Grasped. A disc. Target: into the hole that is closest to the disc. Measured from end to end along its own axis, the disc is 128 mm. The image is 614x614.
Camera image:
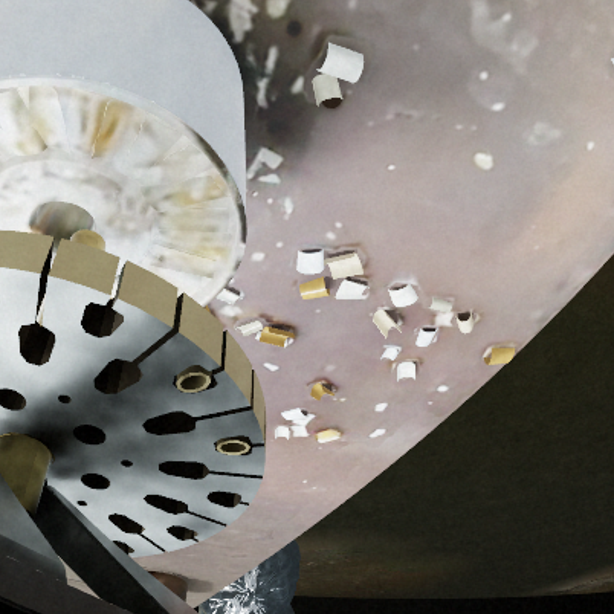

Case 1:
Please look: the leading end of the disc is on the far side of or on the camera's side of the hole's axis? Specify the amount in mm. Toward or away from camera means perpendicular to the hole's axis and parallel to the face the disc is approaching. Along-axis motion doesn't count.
camera's side, 2 mm
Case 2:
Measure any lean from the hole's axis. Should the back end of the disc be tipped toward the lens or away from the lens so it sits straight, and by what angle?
Away from the lens, 10°
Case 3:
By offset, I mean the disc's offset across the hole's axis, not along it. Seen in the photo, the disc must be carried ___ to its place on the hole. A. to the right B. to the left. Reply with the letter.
B
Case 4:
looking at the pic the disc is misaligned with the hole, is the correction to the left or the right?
to the left
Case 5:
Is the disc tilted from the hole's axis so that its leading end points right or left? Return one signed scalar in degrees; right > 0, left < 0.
3
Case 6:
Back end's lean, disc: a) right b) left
b
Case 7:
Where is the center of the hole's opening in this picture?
(63, 226)
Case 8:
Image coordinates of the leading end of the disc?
(88, 244)
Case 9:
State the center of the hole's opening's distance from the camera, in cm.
23.7 cm
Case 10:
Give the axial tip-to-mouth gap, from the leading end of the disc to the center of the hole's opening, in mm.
7 mm
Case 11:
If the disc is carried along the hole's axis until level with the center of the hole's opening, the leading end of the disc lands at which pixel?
(91, 230)
